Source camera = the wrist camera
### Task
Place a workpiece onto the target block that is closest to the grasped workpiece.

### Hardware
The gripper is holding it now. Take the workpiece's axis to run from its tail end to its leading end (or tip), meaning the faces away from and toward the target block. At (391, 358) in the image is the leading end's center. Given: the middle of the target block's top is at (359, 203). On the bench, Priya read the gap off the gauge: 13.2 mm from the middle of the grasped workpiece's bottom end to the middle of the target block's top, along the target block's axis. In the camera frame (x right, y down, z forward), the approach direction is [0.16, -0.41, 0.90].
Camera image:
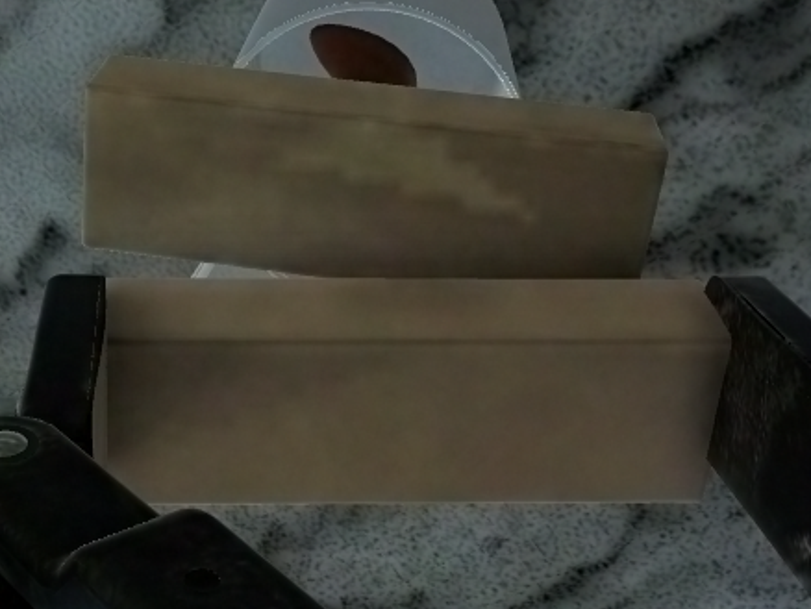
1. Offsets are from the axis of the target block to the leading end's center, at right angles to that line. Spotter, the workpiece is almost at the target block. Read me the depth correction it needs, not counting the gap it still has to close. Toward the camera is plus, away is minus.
+15.3 mm
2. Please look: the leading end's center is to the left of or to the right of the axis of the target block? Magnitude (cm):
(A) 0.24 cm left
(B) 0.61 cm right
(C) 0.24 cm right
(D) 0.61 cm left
B
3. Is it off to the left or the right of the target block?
right
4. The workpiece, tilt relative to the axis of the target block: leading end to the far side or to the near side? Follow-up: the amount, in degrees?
2.9 degrees to the near side
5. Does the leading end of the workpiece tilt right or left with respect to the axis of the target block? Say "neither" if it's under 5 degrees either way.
Left
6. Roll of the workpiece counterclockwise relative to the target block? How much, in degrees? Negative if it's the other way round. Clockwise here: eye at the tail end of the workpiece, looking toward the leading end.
2.3
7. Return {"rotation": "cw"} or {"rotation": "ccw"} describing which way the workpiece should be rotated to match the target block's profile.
{"rotation": "cw"}
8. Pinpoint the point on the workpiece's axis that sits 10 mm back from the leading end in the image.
(405, 405)
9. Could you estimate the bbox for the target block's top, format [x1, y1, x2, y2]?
[77, 81, 674, 323]
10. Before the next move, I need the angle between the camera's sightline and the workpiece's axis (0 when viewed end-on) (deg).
35.3
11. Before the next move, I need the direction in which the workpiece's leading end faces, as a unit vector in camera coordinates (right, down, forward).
[-0.04, -0.46, 0.89]
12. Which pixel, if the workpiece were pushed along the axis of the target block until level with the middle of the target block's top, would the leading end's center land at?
(395, 309)
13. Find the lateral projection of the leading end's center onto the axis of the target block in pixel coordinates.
(353, 245)
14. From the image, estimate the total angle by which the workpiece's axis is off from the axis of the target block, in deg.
11.8
